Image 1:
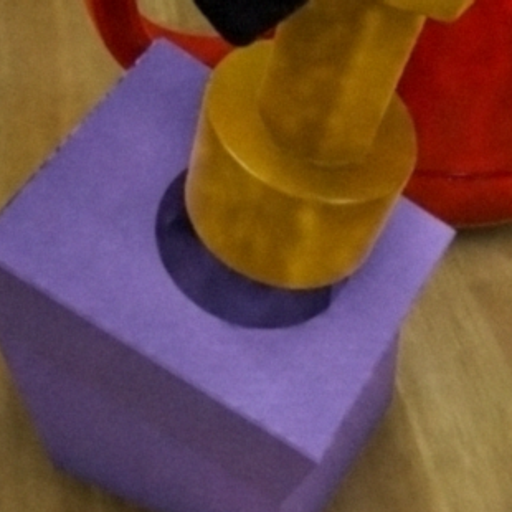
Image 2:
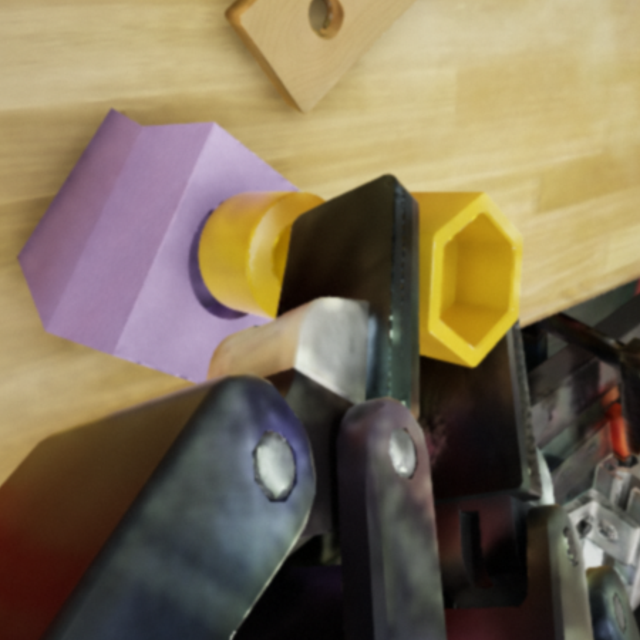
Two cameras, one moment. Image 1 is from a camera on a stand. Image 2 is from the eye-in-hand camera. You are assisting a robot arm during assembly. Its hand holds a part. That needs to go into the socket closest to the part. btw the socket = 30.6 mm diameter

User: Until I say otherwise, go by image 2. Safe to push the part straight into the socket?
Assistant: Not yet. Swing the part's rear end 9 degrees away from the camera, pivoting on its leading end. Shift the part 2 mm down in the image and 2 mm away from the camera. Then slide it straight in.
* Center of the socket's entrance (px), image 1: (257, 237)
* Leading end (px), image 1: (282, 210)
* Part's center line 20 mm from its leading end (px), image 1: (316, 114)
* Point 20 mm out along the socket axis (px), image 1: (282, 167)
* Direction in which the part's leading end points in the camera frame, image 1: [-0.33, 0.45, 0.83]
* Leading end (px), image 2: (250, 251)
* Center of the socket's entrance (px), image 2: (238, 258)
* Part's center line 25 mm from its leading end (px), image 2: (317, 260)
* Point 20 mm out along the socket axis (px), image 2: (296, 267)
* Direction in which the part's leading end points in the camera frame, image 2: [-0.68, -0.06, 0.73]
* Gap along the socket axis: 6 mm
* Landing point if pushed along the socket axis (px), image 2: (233, 249)
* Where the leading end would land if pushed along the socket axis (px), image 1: (274, 230)
